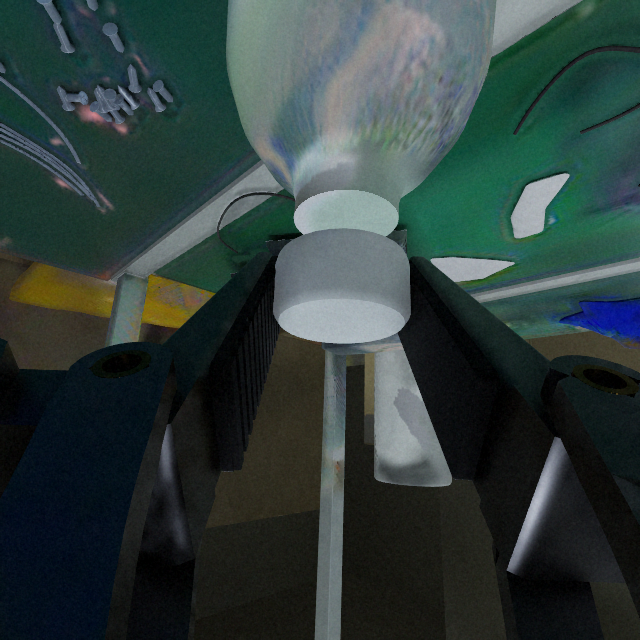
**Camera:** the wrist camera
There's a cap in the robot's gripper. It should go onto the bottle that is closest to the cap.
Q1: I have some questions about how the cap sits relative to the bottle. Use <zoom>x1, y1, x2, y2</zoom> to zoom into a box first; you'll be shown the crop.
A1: <zoom>210, 100, 470, 360</zoom>
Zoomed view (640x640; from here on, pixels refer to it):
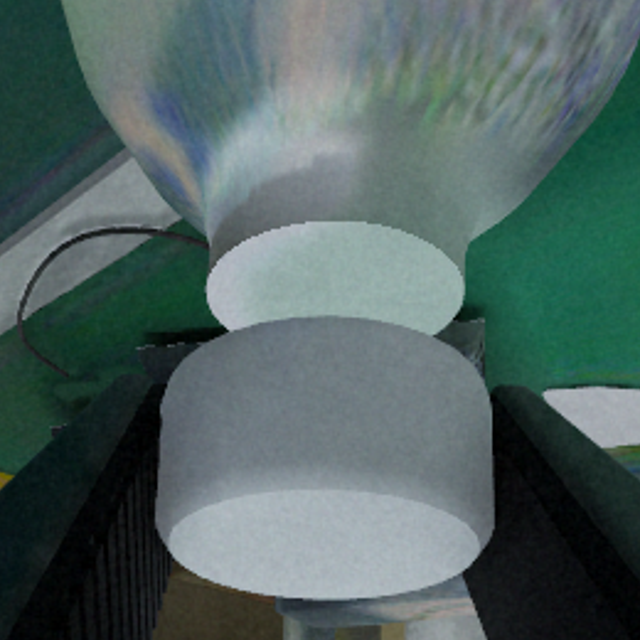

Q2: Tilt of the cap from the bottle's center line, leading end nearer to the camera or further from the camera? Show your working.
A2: If it were straight, the cap would be seen about 65° from end-on
It's seen about 61° from end-on
Its tail end leans 65 - 61 = 4° nearer to the camera, so its leading end points further from the camera
Answer: Further

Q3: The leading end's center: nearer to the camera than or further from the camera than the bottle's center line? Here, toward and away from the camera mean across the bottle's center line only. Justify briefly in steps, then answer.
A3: Leading end at x=324, y=409, bottle at x=333, y=299
Gap along the axis ≈ 14.9 mm
Pushed straight on, it lands at x=327, y=290
Its miss has a component of 9.3 px nearer to the camera
Scale that way ≈ 4.66 px/mm
Offset = 9.3 / 4.66 = 2.0 mm
Answer: Nearer

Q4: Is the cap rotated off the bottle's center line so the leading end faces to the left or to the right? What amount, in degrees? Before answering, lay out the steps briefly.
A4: Leading end at x=324, y=409
10 mm back along its center line: x=323, y=491
If it were straight, that would be at x=322, y=494
The difference has a component of 0.7 px to the right
At about 9.34 px/mm, that's 0.7 / 9.34 = 0.1 mm
Its tail end leans asin(0.1 / 10) = 1° that way, so its leading end points to the left
Answer: Left, 1°

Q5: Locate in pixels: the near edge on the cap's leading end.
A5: x=325, y=313
